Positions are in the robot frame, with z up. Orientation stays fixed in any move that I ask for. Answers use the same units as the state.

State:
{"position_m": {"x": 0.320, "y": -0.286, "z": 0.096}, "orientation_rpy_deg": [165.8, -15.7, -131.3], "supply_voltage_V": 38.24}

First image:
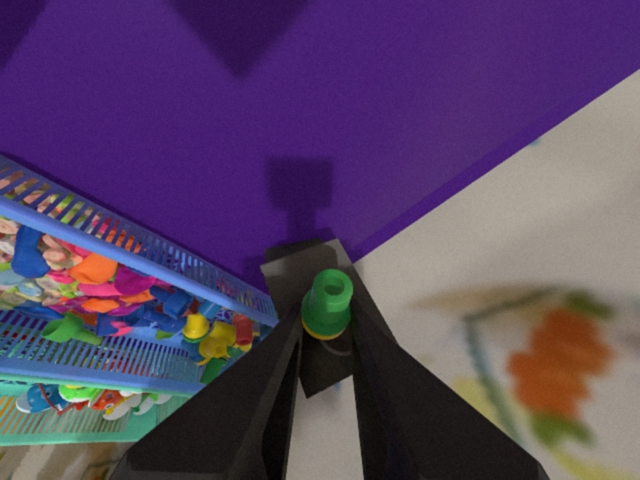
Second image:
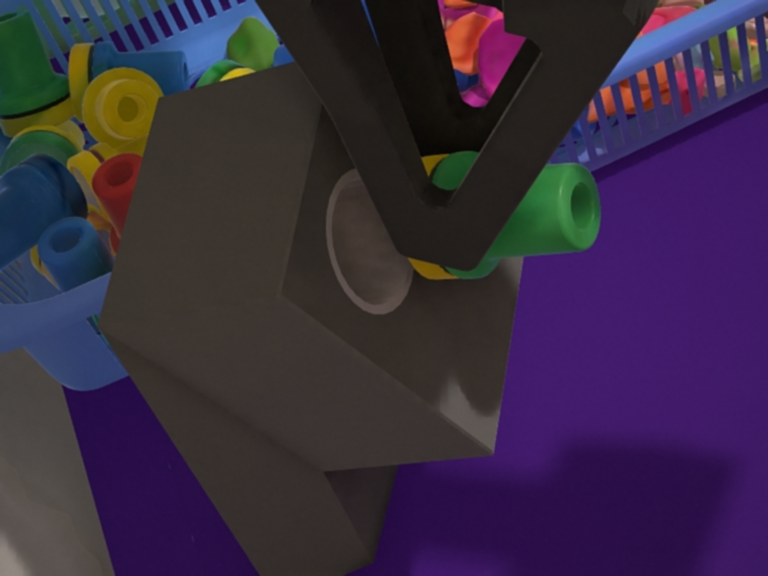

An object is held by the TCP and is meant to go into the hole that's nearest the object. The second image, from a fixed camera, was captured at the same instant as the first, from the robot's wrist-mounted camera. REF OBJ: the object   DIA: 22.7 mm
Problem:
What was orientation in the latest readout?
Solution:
[165.8, -15.7, -131.3]
